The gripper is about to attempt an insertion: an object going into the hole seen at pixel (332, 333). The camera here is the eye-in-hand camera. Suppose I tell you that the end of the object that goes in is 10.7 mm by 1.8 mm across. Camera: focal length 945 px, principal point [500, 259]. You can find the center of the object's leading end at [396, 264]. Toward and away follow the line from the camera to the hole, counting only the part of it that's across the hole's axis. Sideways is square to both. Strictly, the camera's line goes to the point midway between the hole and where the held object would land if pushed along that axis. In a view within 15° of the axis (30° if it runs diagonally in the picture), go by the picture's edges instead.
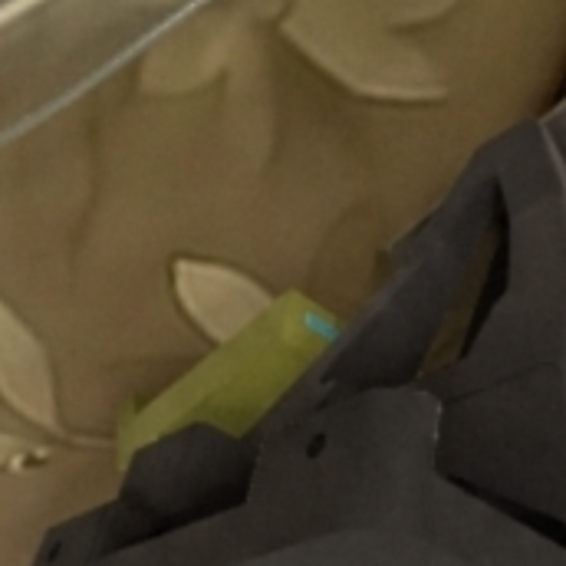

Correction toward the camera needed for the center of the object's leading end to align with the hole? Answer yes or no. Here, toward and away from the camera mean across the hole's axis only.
yes
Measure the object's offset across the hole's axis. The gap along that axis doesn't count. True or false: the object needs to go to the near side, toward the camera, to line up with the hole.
True
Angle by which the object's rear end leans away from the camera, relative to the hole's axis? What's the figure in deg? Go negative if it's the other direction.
7
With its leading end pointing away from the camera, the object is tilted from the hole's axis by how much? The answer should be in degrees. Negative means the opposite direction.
-7
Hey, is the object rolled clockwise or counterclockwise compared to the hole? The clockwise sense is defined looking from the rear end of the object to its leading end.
counterclockwise
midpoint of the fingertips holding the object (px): [531, 154]
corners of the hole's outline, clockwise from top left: [310, 314], [354, 343], [353, 352], [308, 324]
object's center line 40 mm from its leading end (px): [546, 145]
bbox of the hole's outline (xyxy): [308, 314, 354, 352]
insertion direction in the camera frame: [-0.73, 0.53, 0.43]
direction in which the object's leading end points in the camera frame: [-0.76, 0.57, 0.32]
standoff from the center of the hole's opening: 14.3 mm
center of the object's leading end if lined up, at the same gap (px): [380, 297]
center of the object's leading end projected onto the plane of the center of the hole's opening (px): [350, 299]
